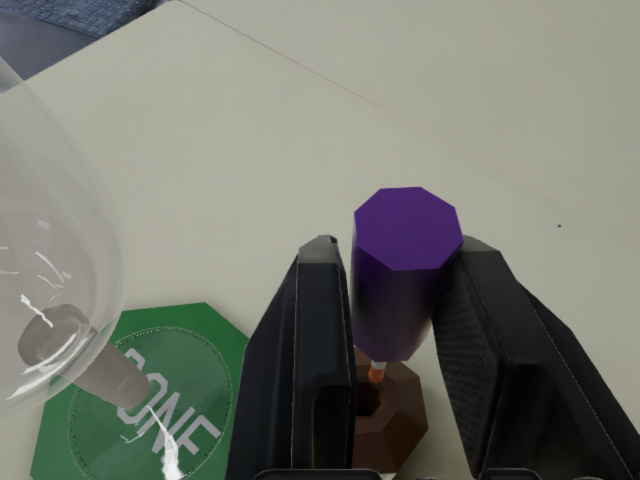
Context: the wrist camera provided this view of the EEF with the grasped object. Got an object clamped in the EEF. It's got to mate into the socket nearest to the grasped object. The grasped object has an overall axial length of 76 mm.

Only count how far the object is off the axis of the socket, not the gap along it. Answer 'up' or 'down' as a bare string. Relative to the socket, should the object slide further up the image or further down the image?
down
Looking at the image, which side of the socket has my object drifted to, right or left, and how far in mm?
Right, 3.0 mm
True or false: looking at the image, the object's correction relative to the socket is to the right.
False
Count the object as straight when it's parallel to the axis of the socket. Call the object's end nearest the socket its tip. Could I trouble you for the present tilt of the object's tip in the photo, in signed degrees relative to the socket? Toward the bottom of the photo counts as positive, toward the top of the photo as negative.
+3°
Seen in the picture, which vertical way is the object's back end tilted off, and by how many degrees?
Up, 3°
